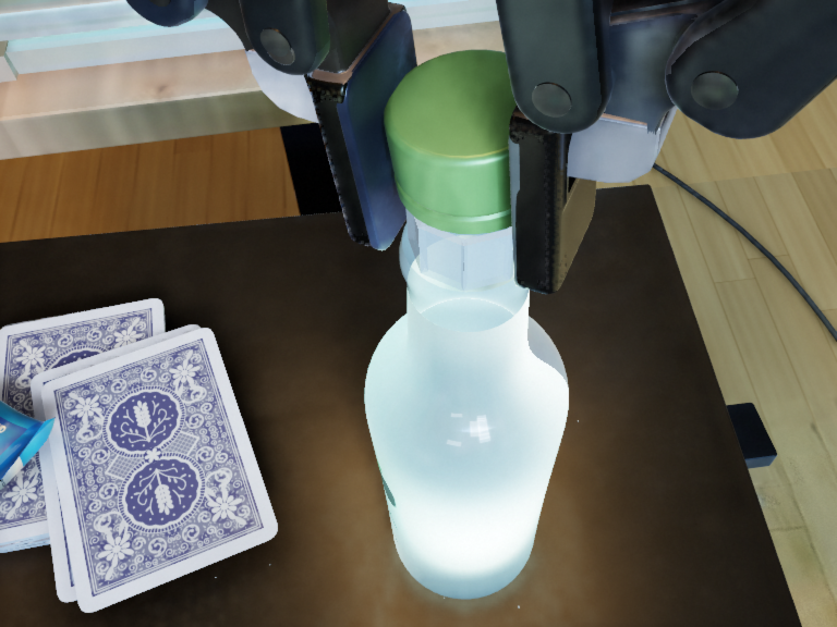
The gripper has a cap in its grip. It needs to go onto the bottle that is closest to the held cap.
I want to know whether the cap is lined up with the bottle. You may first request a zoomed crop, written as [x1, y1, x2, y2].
[340, 10, 620, 290]
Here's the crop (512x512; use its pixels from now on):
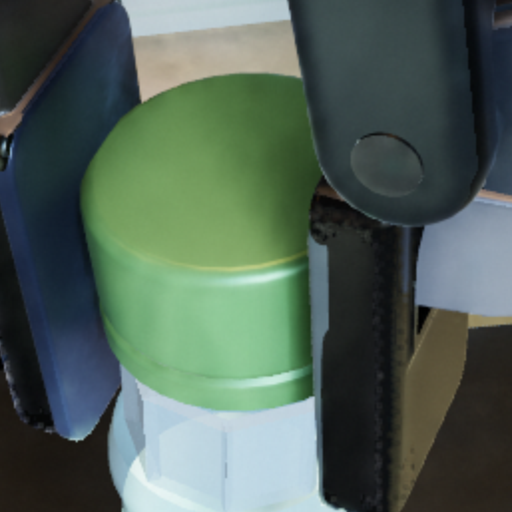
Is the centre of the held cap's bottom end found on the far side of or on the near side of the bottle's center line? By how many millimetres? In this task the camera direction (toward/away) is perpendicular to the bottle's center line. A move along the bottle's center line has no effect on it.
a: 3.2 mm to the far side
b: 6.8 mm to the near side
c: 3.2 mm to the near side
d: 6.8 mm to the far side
a
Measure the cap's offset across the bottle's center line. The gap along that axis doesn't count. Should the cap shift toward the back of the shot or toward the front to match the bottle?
Toward the front
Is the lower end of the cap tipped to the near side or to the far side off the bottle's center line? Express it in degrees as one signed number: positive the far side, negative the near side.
0
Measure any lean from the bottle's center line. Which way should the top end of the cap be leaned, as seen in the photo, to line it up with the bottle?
Right
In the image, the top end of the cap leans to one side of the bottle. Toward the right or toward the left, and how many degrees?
Toward the left, 5°
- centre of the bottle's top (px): [237, 340]
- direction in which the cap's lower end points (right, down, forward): [0.12, 0.58, 0.80]
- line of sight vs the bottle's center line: 43°
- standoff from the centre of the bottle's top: 1.9 mm
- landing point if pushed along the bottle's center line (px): [247, 315]
